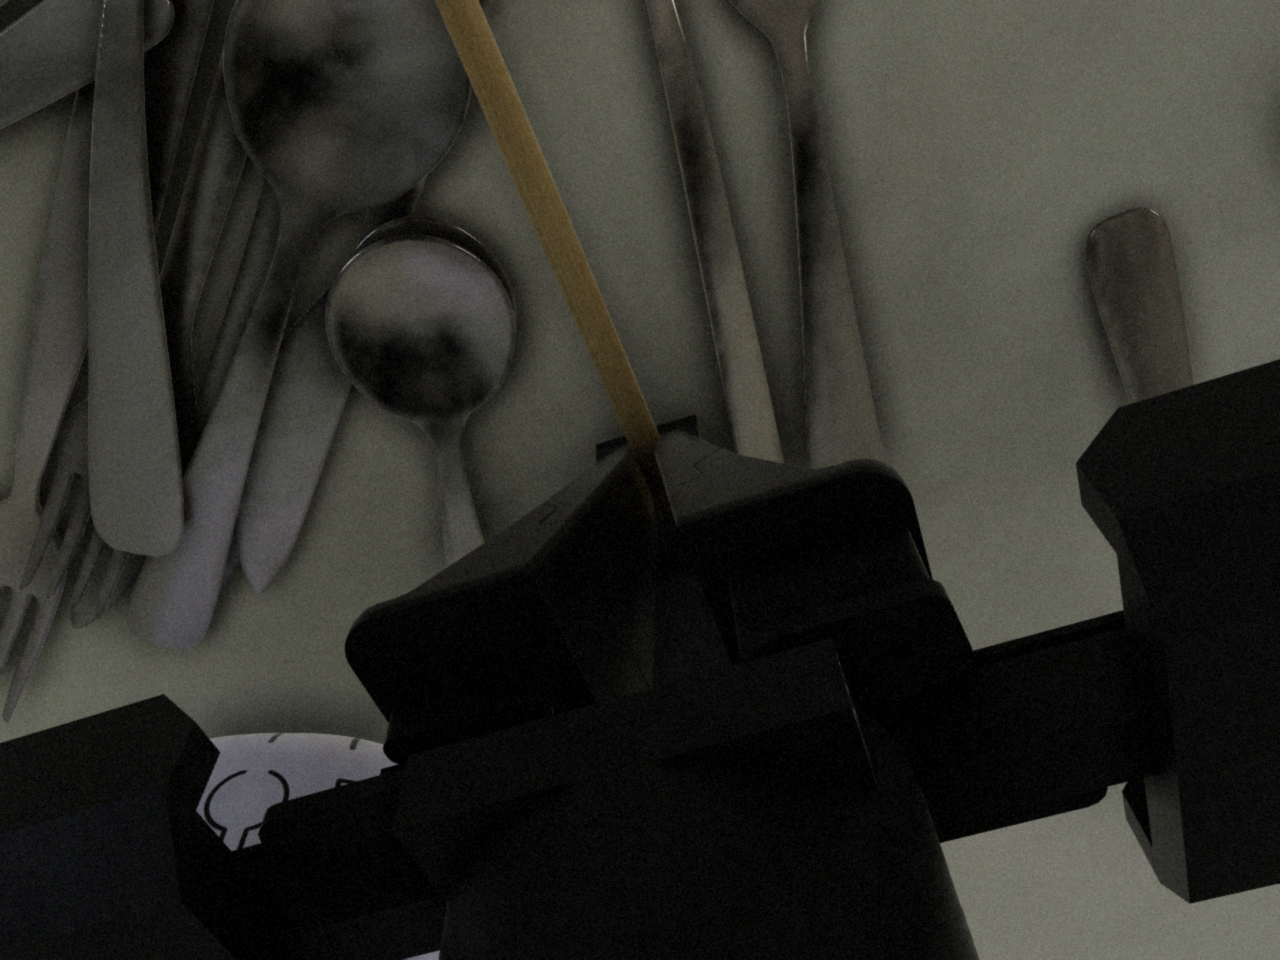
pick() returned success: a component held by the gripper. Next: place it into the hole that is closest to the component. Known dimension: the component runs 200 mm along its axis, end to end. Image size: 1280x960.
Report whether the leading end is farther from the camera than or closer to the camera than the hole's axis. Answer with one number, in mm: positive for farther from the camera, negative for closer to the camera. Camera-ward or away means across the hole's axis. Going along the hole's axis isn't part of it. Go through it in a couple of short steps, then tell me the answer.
Leading end at (674,510), hole at (673,507)
Gap along the axis ≈ 0.6 mm
Pushed straight in, it lands at (675,512)
Its miss has a component of 4.6 px closer to the camera
Scale that way ≈ 2.67 px/mm
Offset = 4.6 / 2.67 = 1.7 mm
Answer: -1.7

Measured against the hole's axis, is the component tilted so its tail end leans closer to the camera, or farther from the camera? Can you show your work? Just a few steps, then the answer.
Leading end at (674,510)
50 mm back along its center line: (587,305)
If it were straight, that would be at (591,291)
The difference has a component of 10.5 px closer to the camera
At about 2.02 px/mm, that's 10.5 / 2.02 = 5.2 mm
Its tail end leans asin(5.2 / 50) = 6° that way, so its leading end points farther from the camera
Answer: Closer

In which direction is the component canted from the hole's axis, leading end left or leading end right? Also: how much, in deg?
2° right

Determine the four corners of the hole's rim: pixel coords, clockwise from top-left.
(654,502), (690,492), (693,513), (655,524)

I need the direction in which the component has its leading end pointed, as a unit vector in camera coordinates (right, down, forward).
[0.32, 0.73, 0.60]

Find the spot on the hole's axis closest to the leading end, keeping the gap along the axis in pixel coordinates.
(672,505)
